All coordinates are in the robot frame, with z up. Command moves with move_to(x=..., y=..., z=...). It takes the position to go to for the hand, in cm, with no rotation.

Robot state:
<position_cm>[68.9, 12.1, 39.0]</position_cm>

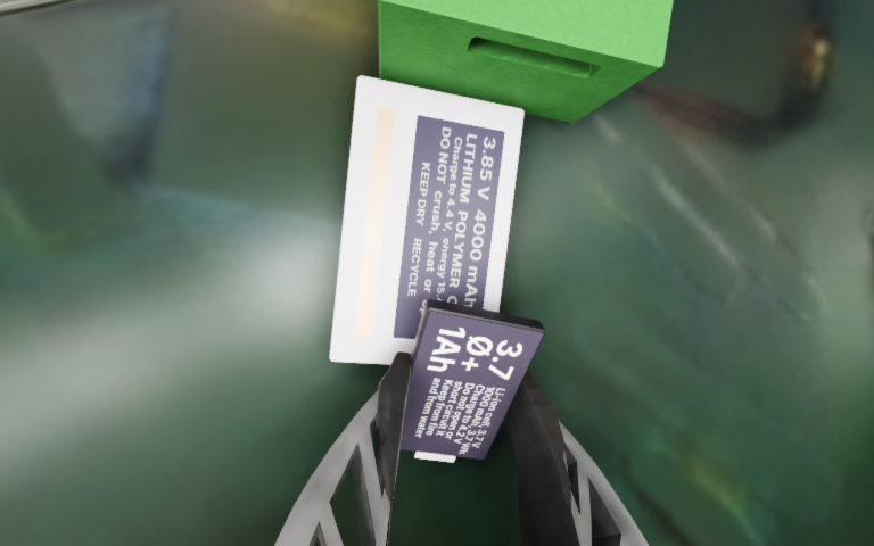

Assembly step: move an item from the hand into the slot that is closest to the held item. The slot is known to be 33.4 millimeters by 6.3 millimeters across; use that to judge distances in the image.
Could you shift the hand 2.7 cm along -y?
move_to(x=68.9, y=9.4, z=39.0)
